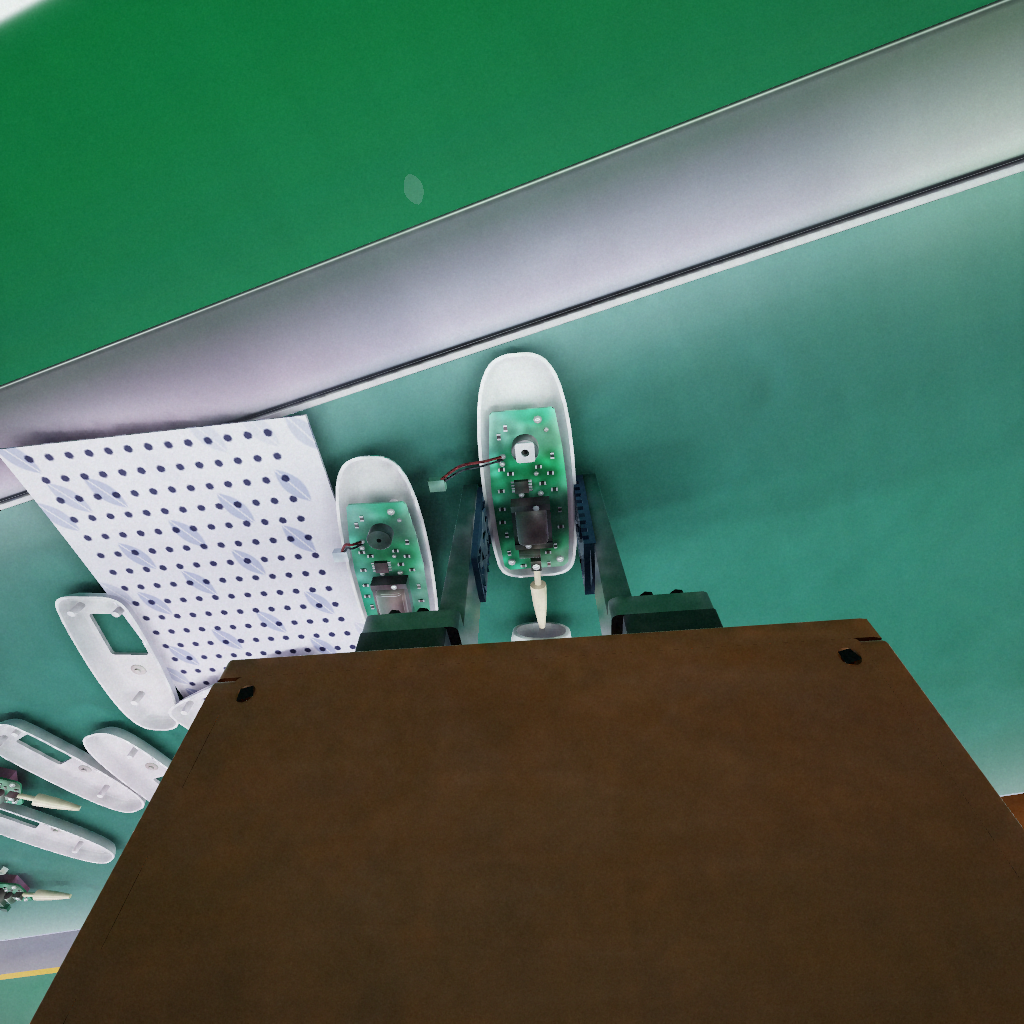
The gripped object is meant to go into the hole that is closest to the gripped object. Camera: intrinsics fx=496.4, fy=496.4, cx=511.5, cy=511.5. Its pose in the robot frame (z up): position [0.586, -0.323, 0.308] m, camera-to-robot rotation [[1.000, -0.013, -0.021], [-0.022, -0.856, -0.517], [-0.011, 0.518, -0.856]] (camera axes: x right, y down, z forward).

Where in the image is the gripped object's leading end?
[542, 626]

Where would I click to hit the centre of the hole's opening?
[541, 630]

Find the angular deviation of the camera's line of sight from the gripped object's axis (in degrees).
46°

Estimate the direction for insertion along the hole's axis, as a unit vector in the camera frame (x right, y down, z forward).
[0.02, 0.86, 0.52]

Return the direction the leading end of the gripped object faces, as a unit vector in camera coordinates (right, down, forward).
[0.10, 0.85, 0.52]

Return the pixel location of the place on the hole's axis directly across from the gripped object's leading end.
[541, 629]

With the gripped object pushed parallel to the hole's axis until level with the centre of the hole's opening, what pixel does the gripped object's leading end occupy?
[542, 627]

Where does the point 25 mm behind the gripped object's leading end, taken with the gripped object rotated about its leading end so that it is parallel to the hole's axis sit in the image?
[542, 583]

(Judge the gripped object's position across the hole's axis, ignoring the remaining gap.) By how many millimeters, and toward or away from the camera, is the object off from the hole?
2 mm away from the camera.

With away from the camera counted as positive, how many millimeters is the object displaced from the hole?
2 mm

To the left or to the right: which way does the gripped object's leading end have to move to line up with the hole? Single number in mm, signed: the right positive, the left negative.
0

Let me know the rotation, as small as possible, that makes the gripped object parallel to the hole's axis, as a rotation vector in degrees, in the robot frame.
[0, 0, -5]

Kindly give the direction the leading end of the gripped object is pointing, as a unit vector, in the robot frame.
[0.08, -1.00, 0.00]

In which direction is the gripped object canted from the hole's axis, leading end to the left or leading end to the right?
right

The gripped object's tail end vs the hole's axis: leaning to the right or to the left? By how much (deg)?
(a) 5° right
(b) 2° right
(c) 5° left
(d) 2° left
c

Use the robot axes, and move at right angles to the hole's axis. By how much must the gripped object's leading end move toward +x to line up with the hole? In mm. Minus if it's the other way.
0

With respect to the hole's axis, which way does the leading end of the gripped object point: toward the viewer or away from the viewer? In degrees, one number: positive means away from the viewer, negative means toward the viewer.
1

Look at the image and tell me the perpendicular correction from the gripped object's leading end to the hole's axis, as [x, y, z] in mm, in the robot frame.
[-0.4, 0.0, 1.6]
